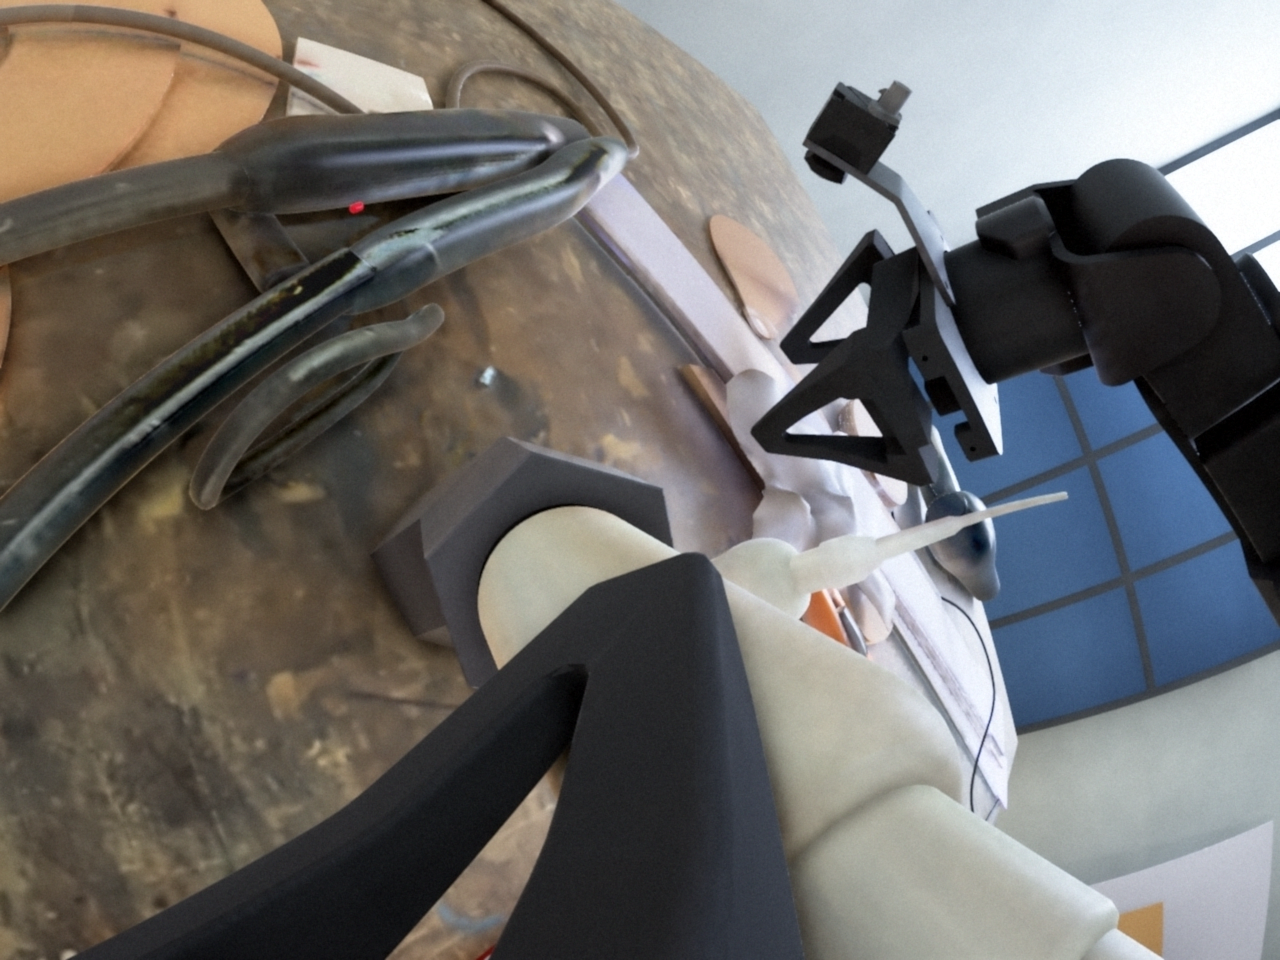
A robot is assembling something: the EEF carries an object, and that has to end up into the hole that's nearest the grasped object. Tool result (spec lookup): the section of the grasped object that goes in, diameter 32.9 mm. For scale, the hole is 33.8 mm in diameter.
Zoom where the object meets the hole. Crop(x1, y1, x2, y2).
crop(300, 280, 980, 960)
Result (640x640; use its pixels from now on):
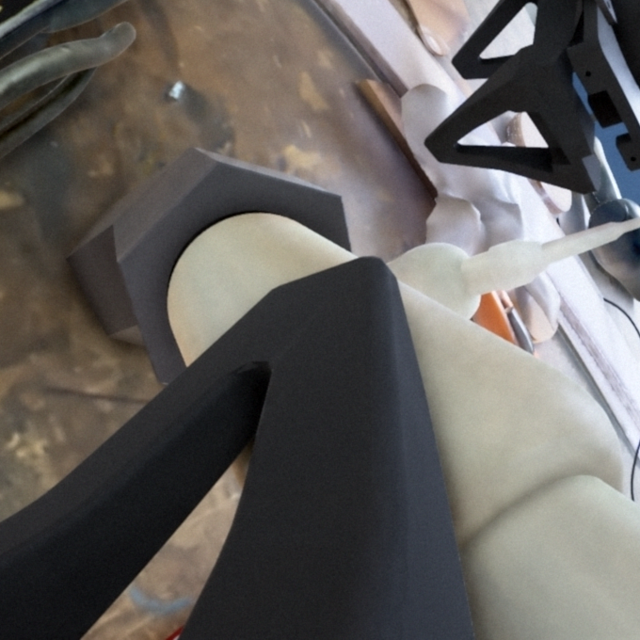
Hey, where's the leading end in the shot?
(252, 296)
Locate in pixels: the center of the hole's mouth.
(249, 291)
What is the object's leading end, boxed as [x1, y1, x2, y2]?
[167, 212, 330, 372]
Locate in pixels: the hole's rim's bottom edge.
(253, 365)
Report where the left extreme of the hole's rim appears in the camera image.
(167, 300)
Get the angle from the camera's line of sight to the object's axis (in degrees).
25°
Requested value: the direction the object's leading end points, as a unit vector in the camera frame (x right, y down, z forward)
[-0.38, -0.14, 0.91]
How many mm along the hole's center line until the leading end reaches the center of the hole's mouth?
7.2 mm
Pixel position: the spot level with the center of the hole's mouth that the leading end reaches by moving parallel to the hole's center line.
(242, 284)
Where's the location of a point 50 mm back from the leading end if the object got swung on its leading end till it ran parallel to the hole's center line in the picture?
(368, 436)
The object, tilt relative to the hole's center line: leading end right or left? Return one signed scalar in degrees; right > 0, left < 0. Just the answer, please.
-1
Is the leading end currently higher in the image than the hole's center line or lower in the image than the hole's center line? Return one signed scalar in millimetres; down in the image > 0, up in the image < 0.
-1.8
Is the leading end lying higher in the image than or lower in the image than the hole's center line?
Higher
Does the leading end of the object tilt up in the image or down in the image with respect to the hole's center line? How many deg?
Down, 1°
